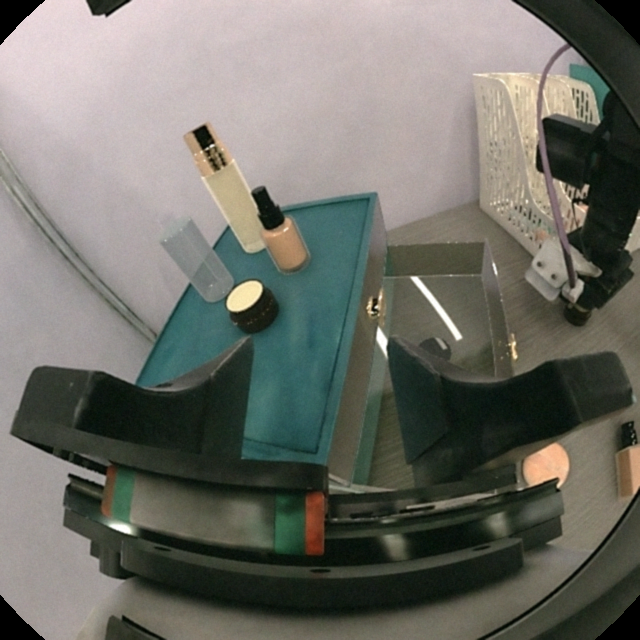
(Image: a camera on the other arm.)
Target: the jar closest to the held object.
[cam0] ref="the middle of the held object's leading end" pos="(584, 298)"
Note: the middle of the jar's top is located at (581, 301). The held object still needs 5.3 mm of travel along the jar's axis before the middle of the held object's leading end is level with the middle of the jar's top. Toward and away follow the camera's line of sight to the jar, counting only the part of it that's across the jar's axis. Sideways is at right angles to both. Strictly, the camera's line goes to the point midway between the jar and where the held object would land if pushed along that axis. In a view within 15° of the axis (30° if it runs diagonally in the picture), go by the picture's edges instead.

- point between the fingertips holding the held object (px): (584, 296)
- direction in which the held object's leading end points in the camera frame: [0.23, 0.63, 0.74]
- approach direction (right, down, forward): [0.31, 0.60, 0.74]
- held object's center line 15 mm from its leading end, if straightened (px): (587, 290)
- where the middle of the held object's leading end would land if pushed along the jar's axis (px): (583, 300)
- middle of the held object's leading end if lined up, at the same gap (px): (583, 299)
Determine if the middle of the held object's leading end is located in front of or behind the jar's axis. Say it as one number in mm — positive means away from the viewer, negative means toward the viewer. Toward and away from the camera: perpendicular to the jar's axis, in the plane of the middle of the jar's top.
4.0
